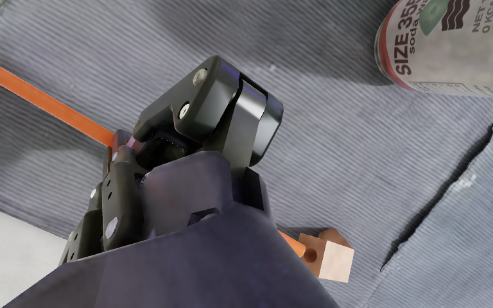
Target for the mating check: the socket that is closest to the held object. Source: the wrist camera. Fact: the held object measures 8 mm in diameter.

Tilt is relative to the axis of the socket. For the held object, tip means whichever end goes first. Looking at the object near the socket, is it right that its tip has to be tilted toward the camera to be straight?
No

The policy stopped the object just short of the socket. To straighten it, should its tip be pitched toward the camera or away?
Its tip should be pitched away from the camera.

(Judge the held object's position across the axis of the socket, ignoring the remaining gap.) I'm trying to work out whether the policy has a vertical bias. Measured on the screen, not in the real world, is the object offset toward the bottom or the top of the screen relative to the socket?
Top

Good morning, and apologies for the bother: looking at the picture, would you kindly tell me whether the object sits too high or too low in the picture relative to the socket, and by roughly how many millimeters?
Too high, by 1 mm

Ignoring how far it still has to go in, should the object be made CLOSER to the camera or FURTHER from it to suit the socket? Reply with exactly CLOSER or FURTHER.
CLOSER

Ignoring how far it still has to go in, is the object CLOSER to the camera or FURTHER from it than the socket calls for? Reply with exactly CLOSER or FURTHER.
FURTHER

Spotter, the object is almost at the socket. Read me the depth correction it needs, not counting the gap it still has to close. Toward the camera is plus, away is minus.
+2 mm

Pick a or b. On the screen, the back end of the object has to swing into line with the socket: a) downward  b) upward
a

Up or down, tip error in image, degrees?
Down 14°

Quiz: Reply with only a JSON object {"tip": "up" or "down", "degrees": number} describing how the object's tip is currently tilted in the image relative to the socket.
{"tip": "down", "degrees": 14}
